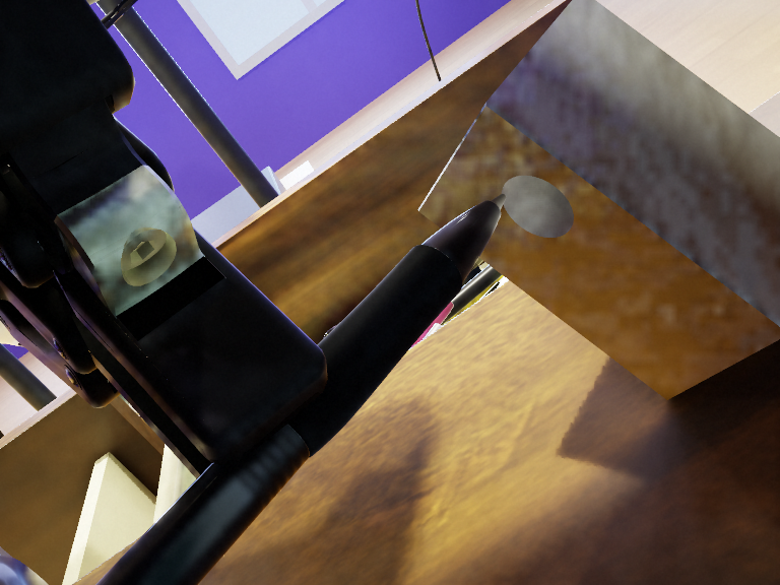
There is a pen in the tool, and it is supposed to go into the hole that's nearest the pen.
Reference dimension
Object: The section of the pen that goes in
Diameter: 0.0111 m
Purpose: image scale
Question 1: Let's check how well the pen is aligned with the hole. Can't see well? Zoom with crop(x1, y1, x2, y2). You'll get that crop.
crop(400, 130, 700, 430)
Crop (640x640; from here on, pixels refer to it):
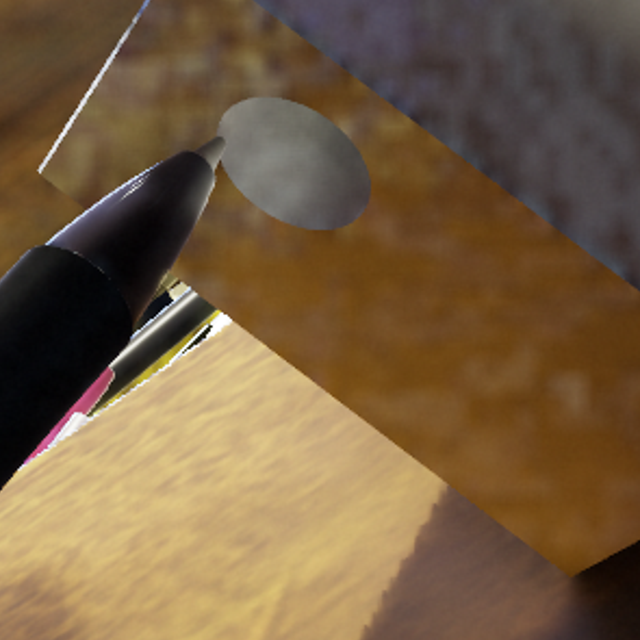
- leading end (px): (222, 140)
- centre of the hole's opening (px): (292, 165)
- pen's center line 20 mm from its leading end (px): (88, 285)
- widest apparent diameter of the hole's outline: 170 px
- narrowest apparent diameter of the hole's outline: 112 px
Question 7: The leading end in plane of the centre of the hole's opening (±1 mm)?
yes
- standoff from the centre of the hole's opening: 0.6 mm
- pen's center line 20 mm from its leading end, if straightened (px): (105, 294)
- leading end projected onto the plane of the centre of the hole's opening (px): (225, 136)
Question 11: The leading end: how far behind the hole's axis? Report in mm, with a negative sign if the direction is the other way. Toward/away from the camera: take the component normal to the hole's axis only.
2.0
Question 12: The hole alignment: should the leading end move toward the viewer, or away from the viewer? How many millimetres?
2.0 mm toward
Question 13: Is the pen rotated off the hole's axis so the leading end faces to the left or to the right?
right
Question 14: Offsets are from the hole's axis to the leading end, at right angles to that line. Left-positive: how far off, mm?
6.1 mm
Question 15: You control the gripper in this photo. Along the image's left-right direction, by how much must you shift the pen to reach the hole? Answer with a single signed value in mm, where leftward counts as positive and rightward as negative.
-6.1 mm
